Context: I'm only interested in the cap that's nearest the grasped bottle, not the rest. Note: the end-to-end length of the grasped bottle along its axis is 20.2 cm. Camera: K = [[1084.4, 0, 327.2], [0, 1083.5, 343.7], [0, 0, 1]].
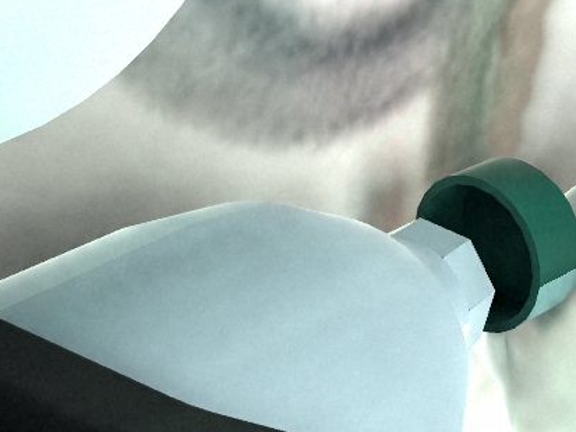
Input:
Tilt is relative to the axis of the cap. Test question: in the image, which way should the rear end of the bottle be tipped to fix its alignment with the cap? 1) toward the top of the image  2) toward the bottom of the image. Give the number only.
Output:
1
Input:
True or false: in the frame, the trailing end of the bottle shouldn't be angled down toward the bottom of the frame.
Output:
True
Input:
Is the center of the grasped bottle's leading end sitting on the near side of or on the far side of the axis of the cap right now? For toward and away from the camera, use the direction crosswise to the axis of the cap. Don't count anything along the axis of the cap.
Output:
Far side
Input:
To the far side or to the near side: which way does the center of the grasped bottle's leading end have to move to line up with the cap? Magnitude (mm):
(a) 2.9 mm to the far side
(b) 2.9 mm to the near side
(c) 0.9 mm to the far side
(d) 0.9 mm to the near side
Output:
b
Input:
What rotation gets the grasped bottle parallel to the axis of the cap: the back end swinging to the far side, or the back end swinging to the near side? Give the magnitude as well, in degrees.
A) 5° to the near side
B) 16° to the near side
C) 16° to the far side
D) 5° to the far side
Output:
C
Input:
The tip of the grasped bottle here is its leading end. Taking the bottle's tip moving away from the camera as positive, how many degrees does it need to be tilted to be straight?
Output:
-16°
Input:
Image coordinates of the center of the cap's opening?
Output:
(473, 255)
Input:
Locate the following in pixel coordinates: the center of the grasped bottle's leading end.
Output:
(429, 287)
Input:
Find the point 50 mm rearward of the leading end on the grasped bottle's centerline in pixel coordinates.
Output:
(289, 386)
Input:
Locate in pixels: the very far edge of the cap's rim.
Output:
(430, 277)
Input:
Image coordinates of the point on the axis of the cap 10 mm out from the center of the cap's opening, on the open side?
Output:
(440, 271)
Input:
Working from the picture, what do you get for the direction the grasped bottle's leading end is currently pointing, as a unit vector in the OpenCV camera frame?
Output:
[0.53, -0.37, 0.76]
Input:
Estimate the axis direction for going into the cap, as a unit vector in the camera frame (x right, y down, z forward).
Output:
[0.74, -0.37, 0.56]
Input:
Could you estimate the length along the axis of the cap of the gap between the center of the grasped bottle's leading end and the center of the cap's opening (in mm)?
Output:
11.9 mm
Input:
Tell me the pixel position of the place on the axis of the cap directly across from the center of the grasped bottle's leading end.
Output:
(433, 274)
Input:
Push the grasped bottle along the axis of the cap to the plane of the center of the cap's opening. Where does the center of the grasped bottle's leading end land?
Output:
(469, 267)
